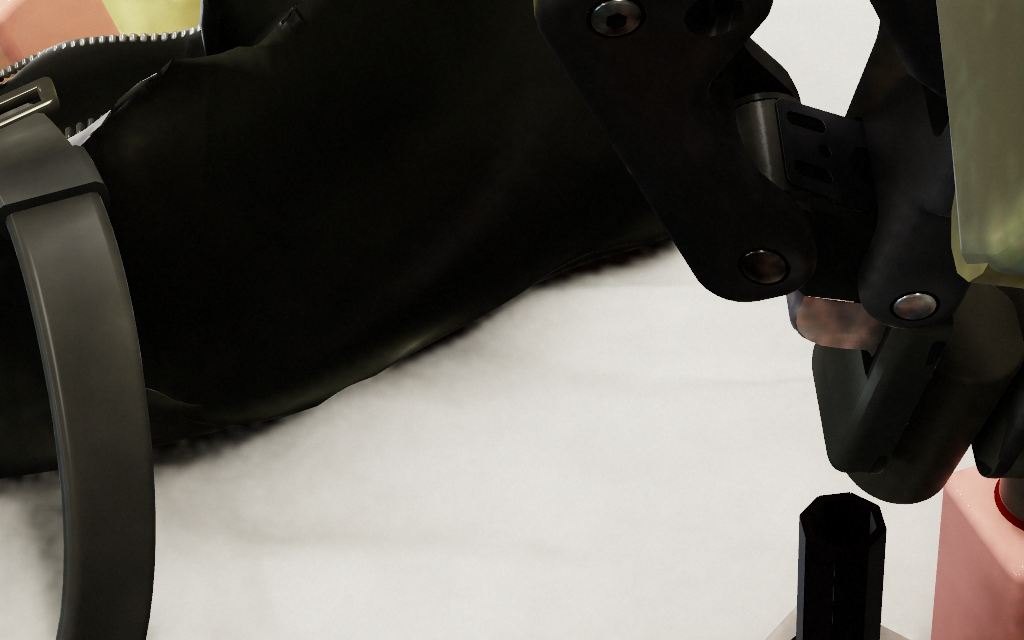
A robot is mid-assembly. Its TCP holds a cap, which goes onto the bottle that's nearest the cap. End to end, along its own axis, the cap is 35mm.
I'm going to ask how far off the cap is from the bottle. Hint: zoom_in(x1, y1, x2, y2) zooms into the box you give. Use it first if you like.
zoom_in(454, 70, 1024, 640)
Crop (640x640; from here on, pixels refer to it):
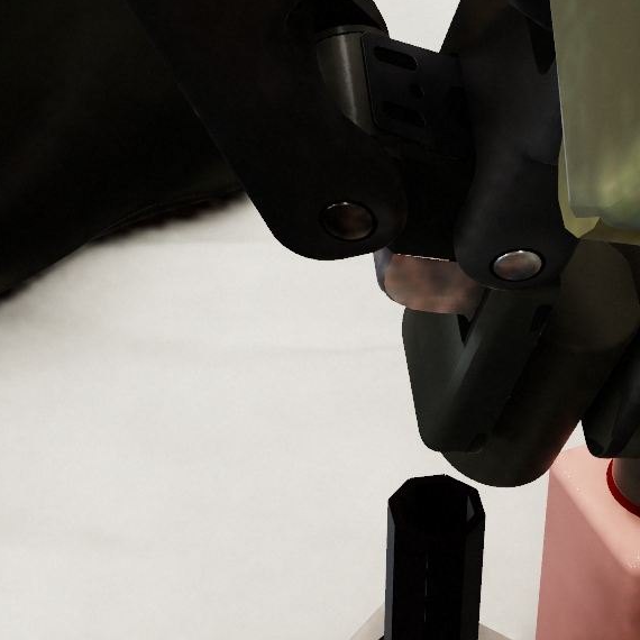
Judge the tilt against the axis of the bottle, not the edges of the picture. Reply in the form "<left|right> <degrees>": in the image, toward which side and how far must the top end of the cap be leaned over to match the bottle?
left 13.6
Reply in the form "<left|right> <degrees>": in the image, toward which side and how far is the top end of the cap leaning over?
right 13.6
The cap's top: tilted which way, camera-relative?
Toward the camera.
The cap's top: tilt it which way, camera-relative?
Away from the camera.
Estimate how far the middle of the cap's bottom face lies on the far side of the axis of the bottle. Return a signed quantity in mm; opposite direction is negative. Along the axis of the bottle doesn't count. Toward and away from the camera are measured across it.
3.0
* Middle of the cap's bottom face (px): [494, 429]
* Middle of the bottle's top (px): [436, 507]
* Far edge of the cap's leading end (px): [501, 374]
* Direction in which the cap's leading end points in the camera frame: [-0.13, 0.52, 0.84]
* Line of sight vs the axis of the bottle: 44.7°
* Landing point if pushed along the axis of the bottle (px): [490, 494]
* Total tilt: 21.3°
